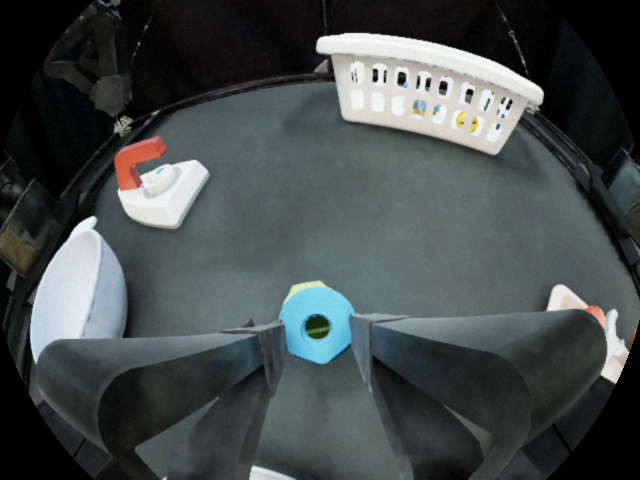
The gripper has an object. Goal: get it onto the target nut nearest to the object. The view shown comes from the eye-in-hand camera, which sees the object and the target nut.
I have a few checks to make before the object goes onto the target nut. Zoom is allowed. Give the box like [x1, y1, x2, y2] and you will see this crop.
[240, 250, 430, 440]
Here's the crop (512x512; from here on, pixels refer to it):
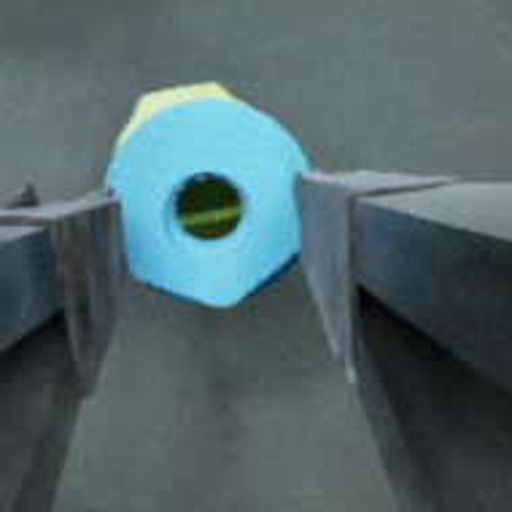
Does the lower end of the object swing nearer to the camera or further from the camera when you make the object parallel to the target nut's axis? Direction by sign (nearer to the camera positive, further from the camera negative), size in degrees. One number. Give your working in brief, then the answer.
Lower end at (209, 203)
10 mm back along its center line: (208, 213)
If it were straight, that would be at (204, 187)
The difference has a component of 24.8 px nearer to the camera
At about 6.49 px/mm, that's 24.8 / 6.49 = 3.8 mm
Its top leans asin(3.8 / 10) = 22° that way, so its lower end points further from the camera
Final answer: 22
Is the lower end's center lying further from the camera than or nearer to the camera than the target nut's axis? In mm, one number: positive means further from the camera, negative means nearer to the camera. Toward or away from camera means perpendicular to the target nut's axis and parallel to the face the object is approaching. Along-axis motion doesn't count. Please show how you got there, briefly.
Lower end at (209, 203), target nut at (190, 148)
Gap along the axis ≈ 7.5 mm
Pushed straight on, it lands at (212, 214)
Its miss has a component of 69.4 px nearer to the camera
Scale that way ≈ 5.33 px/mm
Offset = 69.4 / 5.33 = 13.0 mm
Final answer: -13.0
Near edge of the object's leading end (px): (240, 298)
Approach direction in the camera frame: [0.06, 0.59, 0.81]
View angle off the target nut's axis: 20°
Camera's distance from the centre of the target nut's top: 11.2 cm
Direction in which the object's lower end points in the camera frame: [0.01, 0.23, 0.97]
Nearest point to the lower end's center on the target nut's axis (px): (185, 133)
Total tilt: 23°
